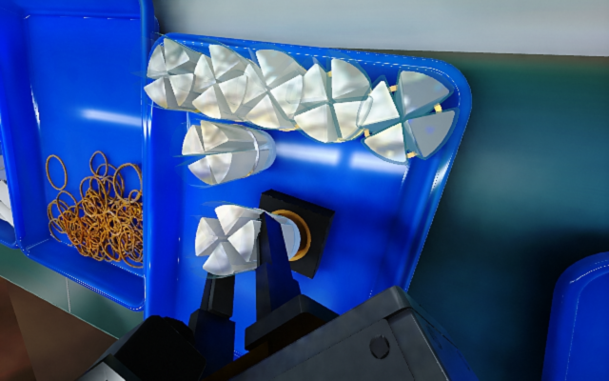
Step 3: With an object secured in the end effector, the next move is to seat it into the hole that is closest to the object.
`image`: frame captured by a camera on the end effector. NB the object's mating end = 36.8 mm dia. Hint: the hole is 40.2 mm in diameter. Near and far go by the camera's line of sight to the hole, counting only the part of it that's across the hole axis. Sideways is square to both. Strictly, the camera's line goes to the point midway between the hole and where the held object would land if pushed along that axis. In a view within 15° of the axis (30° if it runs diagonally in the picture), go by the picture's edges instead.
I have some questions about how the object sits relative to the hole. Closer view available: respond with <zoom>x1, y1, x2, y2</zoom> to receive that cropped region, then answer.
<zoom>130, 171, 340, 381</zoom>
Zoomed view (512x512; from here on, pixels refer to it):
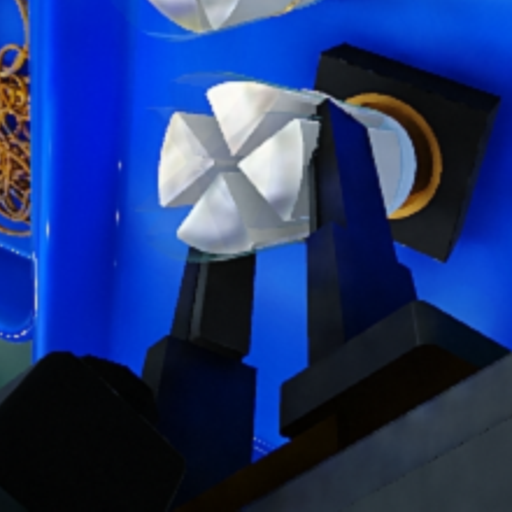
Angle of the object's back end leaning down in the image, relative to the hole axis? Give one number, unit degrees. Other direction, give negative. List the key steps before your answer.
Leading end at (368, 165)
50 mm back along its center line: (274, 164)
If it were straight, that would be at (288, 238)
The difference has a component of 64.2 px up in the image
At about 3.83 px/mm, that's 64.2 / 3.83 = 16.8 mm
Its back end leans asin(16.8 / 50) = 20° that way, so its leading end points down in the image
Final answer: -20
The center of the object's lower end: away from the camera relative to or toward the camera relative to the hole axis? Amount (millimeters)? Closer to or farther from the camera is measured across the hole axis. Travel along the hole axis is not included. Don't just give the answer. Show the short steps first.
Leading end at (368, 165), hole at (378, 157)
Gap along the axis ≈ 7.7 mm
Pushed straight in, it lands at (377, 157)
Its miss has a component of 0.7 px away from the camera
Scale that way ≈ 2.45 px/mm
Offset = 0.7 / 2.45 = 0.3 mm
Final answer: Away, 0.3 mm
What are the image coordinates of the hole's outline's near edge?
(416, 122)
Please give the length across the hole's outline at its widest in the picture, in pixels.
114 px
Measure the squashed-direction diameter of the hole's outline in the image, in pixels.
98 px
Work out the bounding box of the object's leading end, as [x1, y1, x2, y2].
[323, 112, 417, 221]
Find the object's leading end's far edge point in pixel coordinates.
(330, 196)
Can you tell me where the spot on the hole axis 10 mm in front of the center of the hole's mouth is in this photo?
(366, 168)
